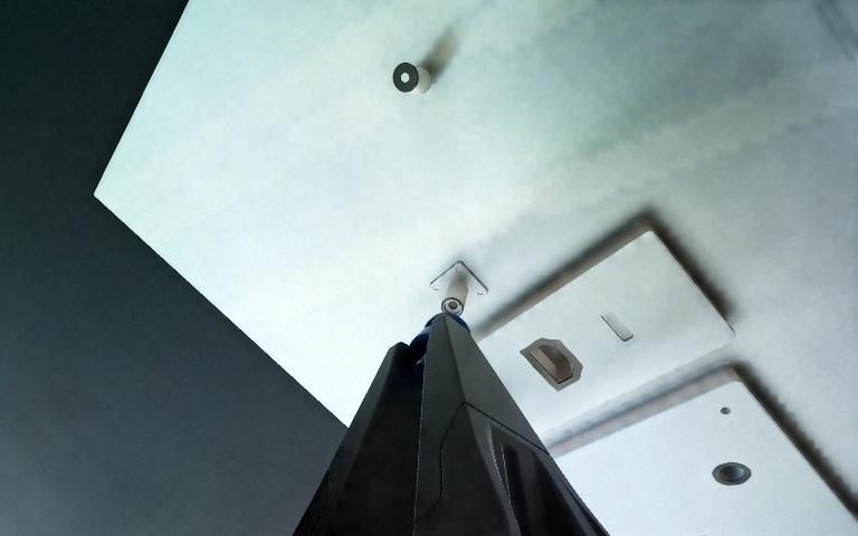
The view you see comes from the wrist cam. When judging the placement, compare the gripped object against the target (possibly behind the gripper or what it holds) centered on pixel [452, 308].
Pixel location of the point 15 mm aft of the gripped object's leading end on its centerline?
(430, 357)
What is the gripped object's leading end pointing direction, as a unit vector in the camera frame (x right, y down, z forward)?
[0.36, -0.25, 0.90]
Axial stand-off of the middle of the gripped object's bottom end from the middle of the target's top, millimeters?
23.2 mm
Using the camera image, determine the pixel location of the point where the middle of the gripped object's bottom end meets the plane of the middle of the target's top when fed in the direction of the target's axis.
(459, 298)
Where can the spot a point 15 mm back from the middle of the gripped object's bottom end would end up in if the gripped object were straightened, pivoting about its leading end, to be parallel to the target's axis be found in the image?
(439, 365)
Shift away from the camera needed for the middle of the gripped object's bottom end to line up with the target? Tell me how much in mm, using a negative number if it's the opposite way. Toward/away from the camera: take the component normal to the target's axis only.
4.7
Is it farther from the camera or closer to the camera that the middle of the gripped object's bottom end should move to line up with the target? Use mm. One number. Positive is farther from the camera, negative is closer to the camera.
4.7
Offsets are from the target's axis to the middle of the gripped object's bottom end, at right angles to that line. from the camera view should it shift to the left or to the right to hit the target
to the left
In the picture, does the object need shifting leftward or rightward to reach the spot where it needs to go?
It needs shifting leftward.
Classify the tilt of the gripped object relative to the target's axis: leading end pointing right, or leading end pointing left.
Right
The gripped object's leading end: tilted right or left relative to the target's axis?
Right
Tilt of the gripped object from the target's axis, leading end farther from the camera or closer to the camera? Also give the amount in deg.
4.8° farther
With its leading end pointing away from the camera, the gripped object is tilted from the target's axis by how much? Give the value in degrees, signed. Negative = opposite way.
4.8
